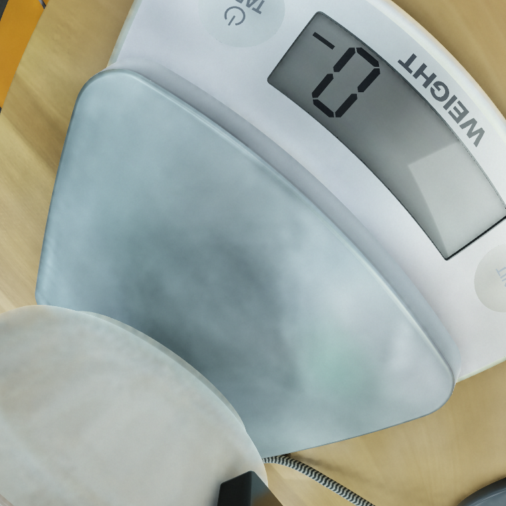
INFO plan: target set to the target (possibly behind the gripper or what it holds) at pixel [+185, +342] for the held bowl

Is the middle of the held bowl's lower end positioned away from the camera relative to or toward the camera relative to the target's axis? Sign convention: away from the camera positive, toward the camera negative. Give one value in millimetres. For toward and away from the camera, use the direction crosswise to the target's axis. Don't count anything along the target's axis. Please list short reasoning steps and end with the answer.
Leading end at (147, 390), target at (185, 342)
Gap along the axis ≈ 21.9 mm
Pushed straight on, it lands at (176, 351)
Its miss has a component of 13.2 px away from the camera
Scale that way ≈ 1.4 px/mm
Offset = 13.2 / 1.4 = 9.4 mm
So: +9.4
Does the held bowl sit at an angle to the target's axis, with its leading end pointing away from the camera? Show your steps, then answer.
Leading end at (147, 390)
30 mm back along its center line: (100, 455)
If it were straight, that would be at (101, 453)
The difference has a component of 2.1 px away from the camera
At about 0.56 px/mm, that's 2.1 / 0.56 = 3.8 mm
Its rear end leans asin(3.8 / 30) = 7° that way, so its leading end points toward the camera
So: no
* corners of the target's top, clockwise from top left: (89, 48), (471, 401), (223, 466), (31, 308)
